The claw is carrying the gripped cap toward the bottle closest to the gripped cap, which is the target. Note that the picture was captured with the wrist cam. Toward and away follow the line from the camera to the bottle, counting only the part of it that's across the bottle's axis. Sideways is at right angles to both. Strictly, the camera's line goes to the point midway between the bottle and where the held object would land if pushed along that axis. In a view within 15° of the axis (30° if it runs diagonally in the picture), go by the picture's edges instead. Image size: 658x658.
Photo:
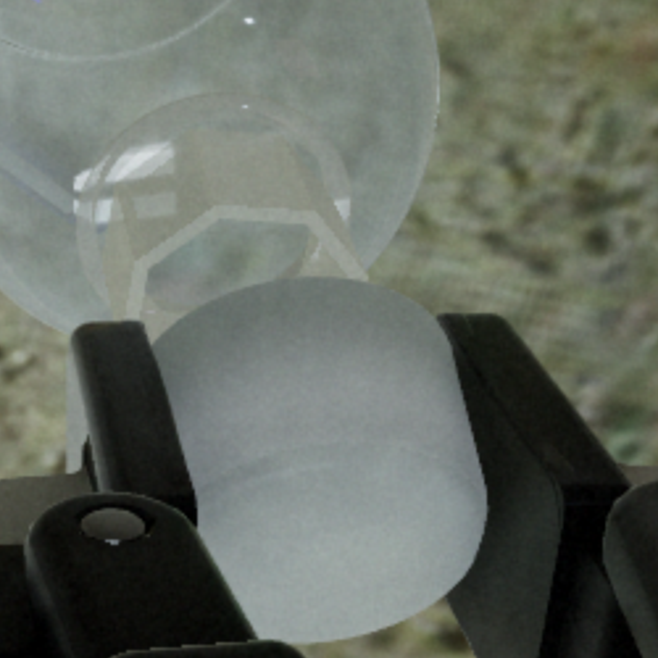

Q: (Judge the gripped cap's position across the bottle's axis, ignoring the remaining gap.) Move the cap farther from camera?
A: No
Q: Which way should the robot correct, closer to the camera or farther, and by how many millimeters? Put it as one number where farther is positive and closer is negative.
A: -2.9 mm
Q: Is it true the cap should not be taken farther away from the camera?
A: Yes
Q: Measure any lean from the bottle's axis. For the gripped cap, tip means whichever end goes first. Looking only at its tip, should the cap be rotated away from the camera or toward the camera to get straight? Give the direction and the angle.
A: Away from the camera, 14°
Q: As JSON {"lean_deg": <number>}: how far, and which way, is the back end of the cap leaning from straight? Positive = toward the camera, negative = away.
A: {"lean_deg": -14}
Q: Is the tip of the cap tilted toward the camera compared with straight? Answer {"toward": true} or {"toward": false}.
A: {"toward": true}
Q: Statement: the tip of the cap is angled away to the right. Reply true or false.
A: true
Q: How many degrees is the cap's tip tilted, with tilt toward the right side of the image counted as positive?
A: 5°
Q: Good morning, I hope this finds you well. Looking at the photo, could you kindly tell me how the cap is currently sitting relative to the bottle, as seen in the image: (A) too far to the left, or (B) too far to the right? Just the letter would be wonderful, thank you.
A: B
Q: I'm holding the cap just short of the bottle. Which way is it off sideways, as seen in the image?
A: Right.
